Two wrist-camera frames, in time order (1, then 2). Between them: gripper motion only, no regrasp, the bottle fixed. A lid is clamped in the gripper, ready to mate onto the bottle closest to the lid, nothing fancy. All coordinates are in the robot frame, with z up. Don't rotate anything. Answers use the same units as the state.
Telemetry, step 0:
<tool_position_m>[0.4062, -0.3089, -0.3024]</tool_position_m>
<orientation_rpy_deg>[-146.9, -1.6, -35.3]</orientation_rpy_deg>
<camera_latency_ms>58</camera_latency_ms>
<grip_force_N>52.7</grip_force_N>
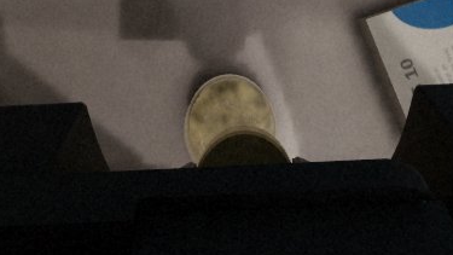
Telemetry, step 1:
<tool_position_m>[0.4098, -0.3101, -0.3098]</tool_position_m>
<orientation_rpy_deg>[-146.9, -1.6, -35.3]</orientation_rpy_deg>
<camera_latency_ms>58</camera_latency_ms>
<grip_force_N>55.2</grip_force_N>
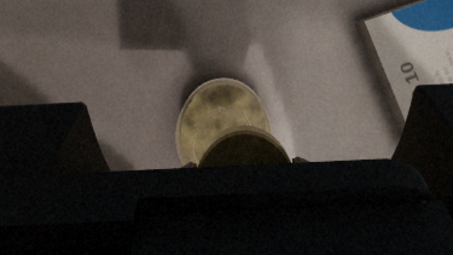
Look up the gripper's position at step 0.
[0.4062, -0.3089, -0.3024]
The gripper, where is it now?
[0.4098, -0.3101, -0.3098]
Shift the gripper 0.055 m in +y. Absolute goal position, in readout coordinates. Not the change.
[0.4098, -0.2551, -0.3098]
